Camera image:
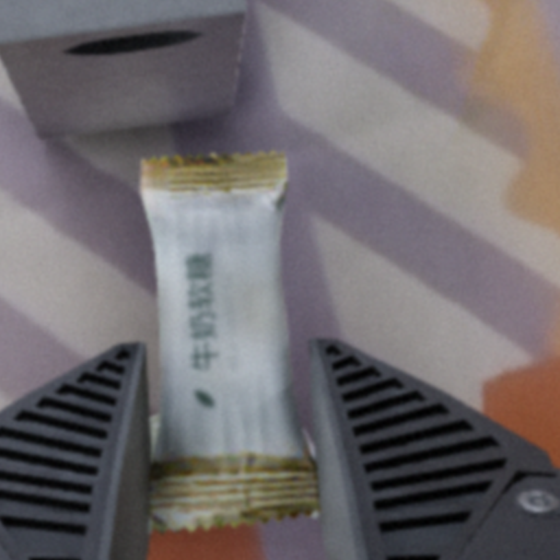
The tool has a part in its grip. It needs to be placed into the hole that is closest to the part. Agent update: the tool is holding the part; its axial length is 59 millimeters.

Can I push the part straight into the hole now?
No. Swing the part's tail end 5° right and 4° farther from the camera, pivoting on its leading end. Move the part 10.9 mm left and 7.8 mm closer to the camera. Then push it straight in.
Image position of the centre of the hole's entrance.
(134, 43)
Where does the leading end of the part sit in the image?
(212, 153)
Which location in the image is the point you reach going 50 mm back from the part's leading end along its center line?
(234, 468)
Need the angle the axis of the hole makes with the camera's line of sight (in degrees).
71°
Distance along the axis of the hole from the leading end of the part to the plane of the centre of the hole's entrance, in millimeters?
19.3 mm
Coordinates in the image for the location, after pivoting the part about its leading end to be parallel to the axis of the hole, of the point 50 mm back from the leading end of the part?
(260, 466)
